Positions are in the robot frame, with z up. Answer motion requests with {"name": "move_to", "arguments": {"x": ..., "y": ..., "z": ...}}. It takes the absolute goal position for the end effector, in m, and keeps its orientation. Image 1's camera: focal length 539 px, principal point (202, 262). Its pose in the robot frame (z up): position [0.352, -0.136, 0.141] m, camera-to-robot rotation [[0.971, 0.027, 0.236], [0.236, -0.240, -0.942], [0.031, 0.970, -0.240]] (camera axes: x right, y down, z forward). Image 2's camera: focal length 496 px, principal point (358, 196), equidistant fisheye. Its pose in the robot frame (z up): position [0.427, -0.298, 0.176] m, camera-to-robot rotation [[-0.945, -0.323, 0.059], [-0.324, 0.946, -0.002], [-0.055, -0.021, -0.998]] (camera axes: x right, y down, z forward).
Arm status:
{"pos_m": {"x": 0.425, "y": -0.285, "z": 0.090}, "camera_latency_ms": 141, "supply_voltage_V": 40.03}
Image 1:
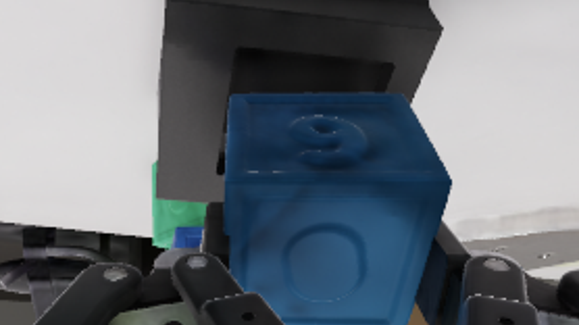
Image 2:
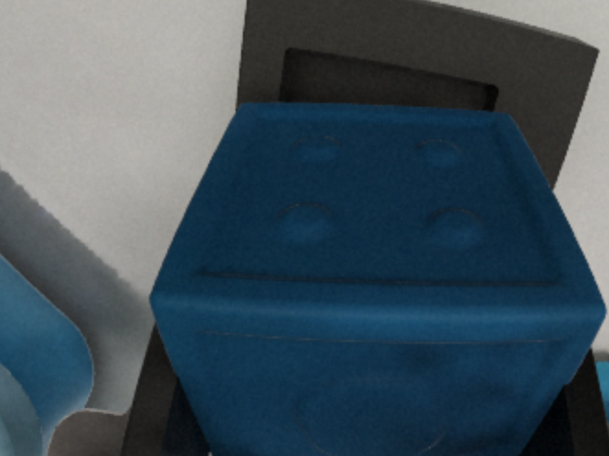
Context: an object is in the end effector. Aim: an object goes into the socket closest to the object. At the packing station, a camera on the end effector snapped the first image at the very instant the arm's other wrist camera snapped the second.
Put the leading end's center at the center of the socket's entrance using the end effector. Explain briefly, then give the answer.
Now at {"x": 0.425, "y": -0.285, "z": 0.090}
Move by {"x": 0.004, "y": -0.013, "z": -0.023}
x: 0.425 + 0.004 = 0.429
y: -0.285 - 0.013 = -0.298
z: 0.090 - 0.023 = 0.067
Final answer: {"name": "move_to", "arguments": {"x": 0.429, "y": -0.298, "z": 0.067}}
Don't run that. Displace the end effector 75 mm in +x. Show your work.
Now at {"x": 0.425, "y": -0.285, "z": 0.090}
Move by {"x": 0.075, "y": 0.000, "z": 0.000}
x: 0.425 + 0.075 = 0.500
y: -0.285 + 0.000 = -0.285
z: 0.090 + 0.000 = 0.090
Final answer: {"name": "move_to", "arguments": {"x": 0.500, "y": -0.285, "z": 0.090}}
